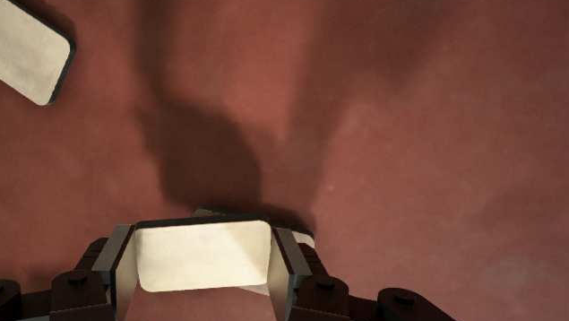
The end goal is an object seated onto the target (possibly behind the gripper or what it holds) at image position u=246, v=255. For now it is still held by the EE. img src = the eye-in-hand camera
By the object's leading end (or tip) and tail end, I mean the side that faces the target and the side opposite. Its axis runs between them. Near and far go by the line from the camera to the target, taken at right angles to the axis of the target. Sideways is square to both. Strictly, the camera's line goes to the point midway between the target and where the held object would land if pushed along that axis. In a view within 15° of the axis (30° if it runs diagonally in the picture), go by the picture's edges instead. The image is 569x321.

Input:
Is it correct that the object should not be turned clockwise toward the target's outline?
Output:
No
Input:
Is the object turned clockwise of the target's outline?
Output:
No.
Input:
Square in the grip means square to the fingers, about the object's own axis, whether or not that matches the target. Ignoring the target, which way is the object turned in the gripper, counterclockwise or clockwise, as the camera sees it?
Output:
It's turned counterclockwise in the gripper.
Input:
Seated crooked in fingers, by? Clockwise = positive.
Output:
-6.9°
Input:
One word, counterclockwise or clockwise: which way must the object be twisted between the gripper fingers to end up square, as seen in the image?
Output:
clockwise
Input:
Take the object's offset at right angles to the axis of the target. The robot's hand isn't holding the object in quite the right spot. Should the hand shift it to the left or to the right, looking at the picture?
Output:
It should shift it to the right.
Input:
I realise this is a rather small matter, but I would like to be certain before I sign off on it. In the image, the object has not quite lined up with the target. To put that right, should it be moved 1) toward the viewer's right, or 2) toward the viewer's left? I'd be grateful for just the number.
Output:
1
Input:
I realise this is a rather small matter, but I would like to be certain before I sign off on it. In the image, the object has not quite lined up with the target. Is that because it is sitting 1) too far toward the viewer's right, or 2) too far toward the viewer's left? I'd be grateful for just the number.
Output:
2
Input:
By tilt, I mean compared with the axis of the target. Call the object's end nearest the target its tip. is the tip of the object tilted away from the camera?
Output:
no
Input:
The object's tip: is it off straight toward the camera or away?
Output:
Toward, by 6.3°.
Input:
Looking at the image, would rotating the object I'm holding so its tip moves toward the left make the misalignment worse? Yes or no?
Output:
Yes
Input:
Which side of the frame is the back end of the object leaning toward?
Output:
Right
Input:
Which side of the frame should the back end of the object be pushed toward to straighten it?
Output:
Left
